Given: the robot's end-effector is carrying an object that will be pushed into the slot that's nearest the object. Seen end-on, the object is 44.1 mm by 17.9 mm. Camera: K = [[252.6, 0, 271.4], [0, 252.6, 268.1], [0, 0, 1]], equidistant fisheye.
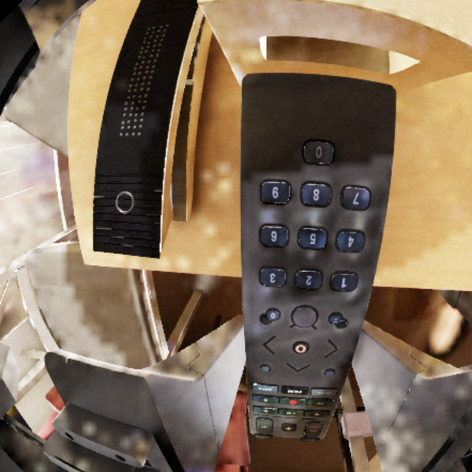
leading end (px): (319, 81)
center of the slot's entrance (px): (338, 54)
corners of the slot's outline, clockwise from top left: (259, 35), (422, 60), (392, 75), (261, 60)
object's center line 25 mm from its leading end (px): (316, 157)
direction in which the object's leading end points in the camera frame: [0.03, -0.90, -0.43]
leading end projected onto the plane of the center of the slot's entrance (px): (319, 51)
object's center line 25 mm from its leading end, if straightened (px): (317, 157)
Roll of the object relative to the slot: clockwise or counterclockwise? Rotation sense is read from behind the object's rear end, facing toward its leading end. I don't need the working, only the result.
counterclockwise
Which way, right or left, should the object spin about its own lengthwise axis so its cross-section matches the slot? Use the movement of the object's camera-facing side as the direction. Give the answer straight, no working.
right
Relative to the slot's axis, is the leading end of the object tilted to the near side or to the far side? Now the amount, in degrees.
2° to the far side
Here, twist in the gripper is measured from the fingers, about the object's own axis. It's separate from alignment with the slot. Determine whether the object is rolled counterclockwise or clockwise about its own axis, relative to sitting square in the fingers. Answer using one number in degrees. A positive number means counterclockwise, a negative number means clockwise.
4
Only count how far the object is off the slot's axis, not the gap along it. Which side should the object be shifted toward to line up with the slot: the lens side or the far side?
the far side
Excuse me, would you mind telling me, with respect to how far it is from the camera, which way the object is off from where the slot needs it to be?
Too near the camera
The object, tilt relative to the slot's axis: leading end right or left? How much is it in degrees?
1° right
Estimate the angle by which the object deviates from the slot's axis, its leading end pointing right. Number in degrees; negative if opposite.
1
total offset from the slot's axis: 6.3 mm
